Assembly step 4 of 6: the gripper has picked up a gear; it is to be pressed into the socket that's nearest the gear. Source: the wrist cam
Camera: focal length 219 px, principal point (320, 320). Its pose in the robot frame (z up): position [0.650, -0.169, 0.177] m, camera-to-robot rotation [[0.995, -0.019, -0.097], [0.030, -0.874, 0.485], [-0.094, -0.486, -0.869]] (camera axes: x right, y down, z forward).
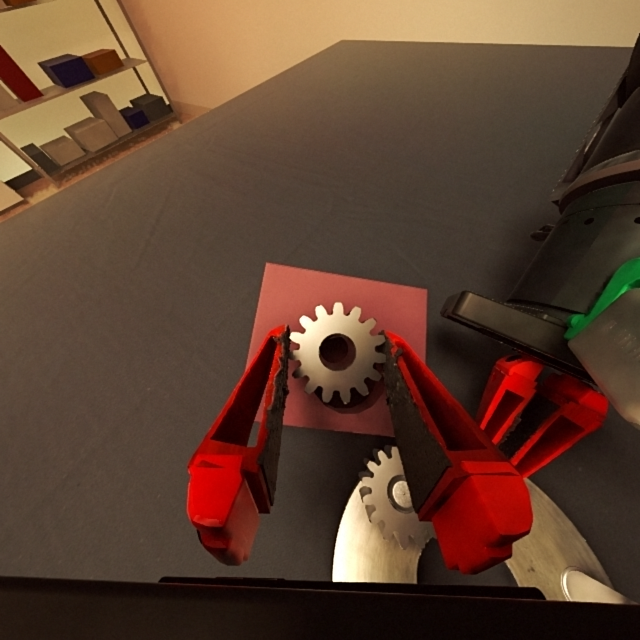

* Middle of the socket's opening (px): (349, 372)
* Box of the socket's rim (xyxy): [310, 333, 386, 413]
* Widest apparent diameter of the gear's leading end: 80 px
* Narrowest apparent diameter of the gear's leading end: 79 px
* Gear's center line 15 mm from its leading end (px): (335, 350)
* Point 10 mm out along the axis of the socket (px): (353, 373)
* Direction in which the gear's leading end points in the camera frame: [0.01, 0.08, 1.00]
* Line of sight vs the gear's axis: 5°
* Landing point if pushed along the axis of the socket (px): (331, 349)

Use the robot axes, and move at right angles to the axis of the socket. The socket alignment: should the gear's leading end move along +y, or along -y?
-y

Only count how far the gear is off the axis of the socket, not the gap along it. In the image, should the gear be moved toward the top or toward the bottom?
Bottom

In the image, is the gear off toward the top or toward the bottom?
Top

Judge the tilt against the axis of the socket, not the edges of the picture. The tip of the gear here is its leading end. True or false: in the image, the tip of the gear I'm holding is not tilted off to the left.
True

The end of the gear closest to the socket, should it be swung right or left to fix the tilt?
It should be swung left.

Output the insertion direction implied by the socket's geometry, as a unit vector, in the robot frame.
[-0.21, 0.30, -0.93]

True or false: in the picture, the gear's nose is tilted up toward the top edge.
True

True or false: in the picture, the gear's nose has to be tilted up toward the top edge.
False

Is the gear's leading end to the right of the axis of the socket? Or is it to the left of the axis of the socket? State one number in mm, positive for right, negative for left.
-9.8
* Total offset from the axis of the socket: 15.9 mm
